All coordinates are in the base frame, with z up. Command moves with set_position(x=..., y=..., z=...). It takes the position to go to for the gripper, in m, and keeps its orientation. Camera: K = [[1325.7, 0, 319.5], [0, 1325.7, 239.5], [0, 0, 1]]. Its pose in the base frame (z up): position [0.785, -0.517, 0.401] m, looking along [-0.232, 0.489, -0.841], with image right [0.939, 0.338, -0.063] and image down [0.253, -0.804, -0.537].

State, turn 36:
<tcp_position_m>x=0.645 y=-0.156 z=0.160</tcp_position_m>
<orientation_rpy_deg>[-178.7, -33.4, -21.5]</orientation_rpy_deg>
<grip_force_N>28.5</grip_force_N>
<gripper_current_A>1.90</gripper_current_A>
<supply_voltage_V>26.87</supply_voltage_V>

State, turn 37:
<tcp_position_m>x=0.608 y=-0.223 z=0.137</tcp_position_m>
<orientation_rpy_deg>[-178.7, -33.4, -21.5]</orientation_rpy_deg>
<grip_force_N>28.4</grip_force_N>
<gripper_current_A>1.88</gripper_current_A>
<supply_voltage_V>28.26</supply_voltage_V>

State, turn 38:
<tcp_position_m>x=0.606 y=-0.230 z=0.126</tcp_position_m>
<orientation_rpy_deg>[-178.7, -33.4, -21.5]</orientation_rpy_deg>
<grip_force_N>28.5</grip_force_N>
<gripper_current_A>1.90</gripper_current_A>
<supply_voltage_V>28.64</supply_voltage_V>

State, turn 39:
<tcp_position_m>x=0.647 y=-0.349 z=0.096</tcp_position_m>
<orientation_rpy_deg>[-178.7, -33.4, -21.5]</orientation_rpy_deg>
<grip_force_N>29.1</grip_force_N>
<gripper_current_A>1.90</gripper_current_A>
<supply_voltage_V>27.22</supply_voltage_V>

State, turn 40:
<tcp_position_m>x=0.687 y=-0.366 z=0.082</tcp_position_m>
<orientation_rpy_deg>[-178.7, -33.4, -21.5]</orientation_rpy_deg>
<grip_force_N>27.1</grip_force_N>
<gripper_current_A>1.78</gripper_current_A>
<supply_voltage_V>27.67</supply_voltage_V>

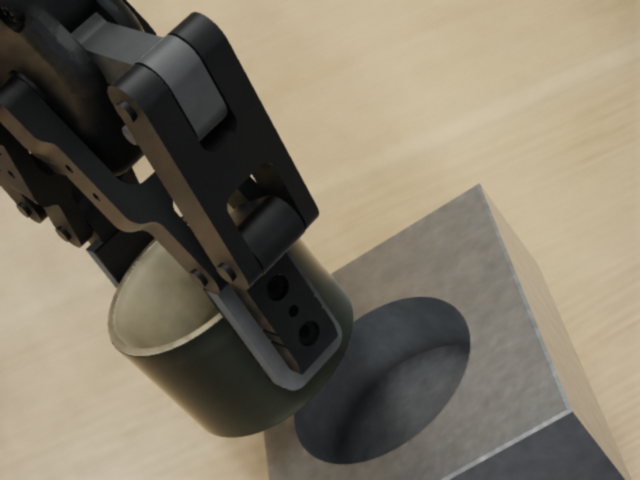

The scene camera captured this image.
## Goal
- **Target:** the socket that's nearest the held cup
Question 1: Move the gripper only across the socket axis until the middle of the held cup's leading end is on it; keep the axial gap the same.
set_position(x=0.705, y=-0.358, z=0.094)
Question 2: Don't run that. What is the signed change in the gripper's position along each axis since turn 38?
x=0.081 y=-0.136 z=-0.044
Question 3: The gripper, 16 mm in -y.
set_position(x=0.687, y=-0.382, z=0.082)
